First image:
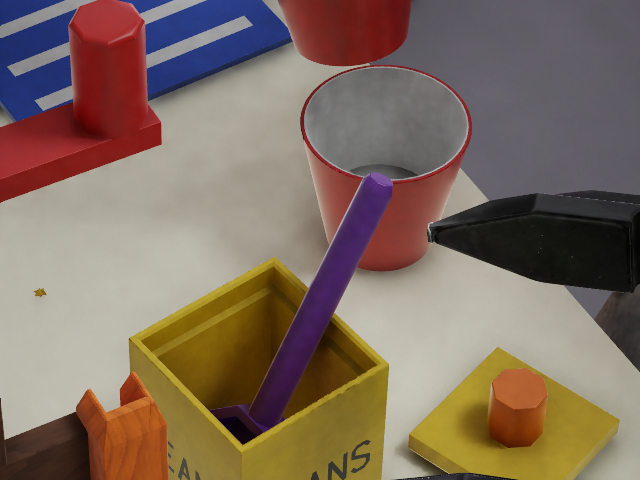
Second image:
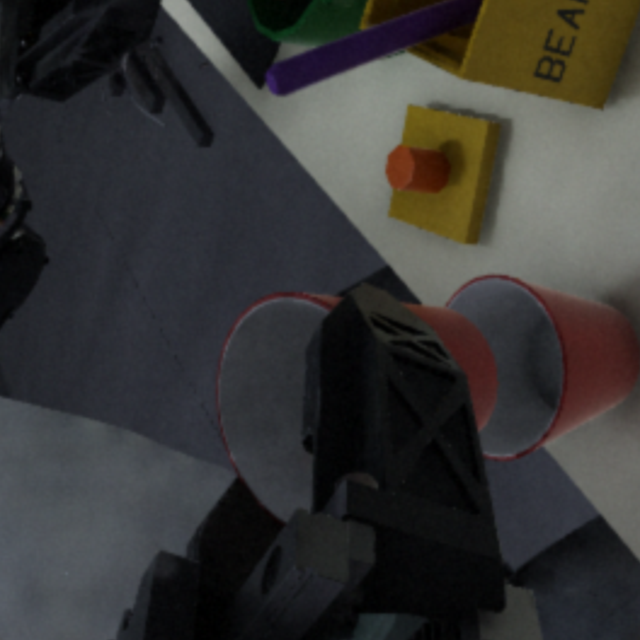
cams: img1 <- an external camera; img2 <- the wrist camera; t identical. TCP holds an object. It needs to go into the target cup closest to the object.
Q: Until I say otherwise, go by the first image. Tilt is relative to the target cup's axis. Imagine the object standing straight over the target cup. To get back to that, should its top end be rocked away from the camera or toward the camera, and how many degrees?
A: Toward the camera, 9 degrees.

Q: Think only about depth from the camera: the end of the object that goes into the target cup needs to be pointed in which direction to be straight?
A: Away from the camera

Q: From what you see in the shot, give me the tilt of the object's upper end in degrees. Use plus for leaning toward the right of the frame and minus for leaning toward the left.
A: -8°

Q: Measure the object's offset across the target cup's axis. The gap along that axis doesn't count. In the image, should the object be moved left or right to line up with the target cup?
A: Right

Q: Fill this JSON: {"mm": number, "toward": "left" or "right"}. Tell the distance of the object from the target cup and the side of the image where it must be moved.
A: {"mm": 12.3, "toward": "right"}

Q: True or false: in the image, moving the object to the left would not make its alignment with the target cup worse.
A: False

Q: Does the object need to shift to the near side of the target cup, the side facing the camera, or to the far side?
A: near
